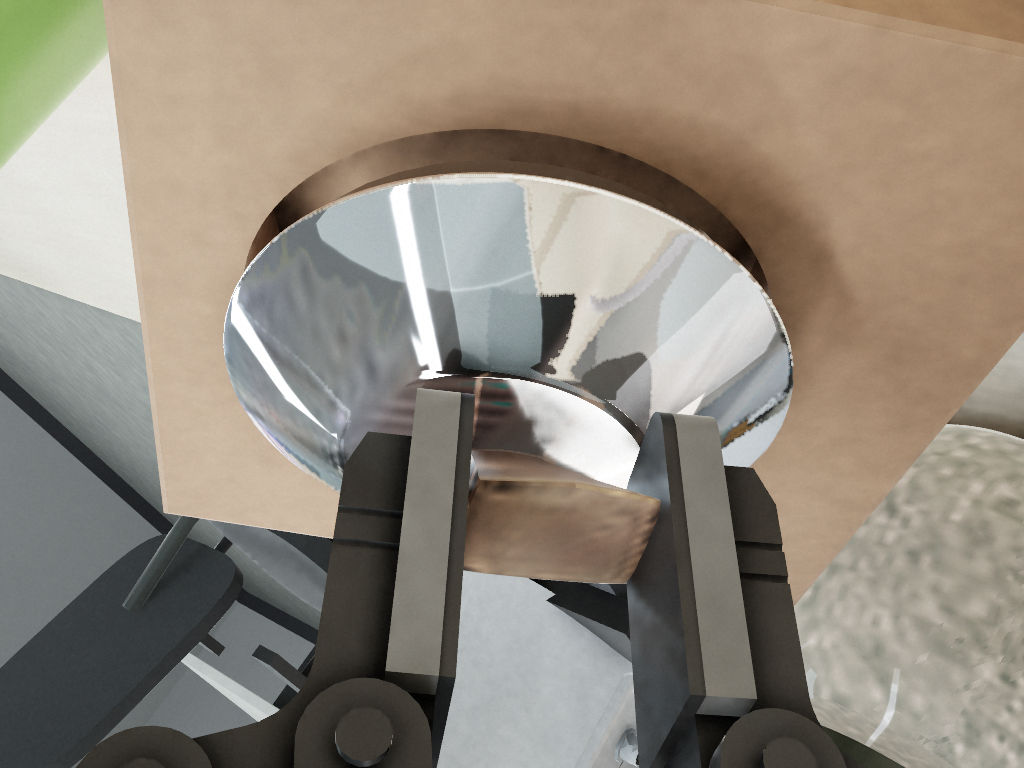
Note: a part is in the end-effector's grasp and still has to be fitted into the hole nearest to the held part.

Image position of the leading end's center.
[509, 350]

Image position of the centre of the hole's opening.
[505, 334]

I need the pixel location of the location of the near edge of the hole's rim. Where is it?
[525, 130]

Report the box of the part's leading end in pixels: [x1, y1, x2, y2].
[263, 159, 760, 487]

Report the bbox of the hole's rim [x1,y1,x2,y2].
[242, 129, 772, 478]

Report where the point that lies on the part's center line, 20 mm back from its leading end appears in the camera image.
[498, 463]

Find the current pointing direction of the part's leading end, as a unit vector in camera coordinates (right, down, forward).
[0.07, -0.78, 0.62]

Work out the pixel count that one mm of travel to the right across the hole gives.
6.4

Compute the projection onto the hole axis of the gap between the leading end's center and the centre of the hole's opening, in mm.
10.2 mm

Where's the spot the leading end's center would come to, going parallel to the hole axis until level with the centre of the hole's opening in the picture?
[514, 297]

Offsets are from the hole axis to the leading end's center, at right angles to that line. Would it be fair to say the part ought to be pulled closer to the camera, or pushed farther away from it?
pushed

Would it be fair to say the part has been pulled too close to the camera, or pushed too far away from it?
pulled

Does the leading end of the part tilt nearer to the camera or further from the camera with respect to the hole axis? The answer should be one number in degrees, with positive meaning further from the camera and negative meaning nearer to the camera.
1

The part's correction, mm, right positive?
-0.8 mm

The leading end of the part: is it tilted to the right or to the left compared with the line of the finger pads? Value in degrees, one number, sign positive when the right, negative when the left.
3
